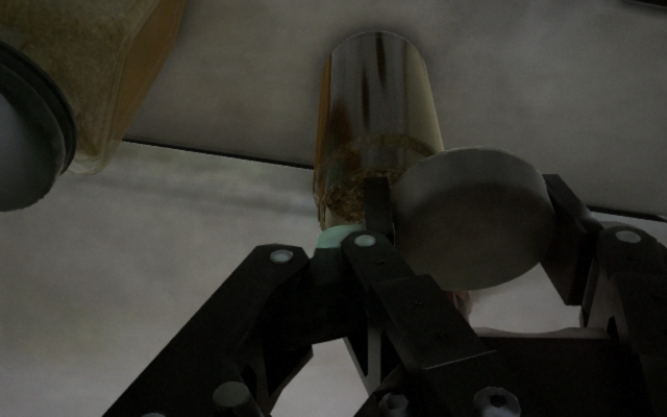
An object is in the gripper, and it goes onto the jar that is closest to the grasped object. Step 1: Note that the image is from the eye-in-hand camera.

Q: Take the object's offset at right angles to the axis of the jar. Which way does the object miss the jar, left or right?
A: right

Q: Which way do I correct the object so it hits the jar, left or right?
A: left

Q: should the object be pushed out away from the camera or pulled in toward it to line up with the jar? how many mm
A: pushed out away from the camera, 2.2 mm

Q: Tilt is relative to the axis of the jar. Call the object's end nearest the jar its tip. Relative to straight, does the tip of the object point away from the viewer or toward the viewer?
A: toward

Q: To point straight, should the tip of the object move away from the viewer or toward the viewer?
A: away
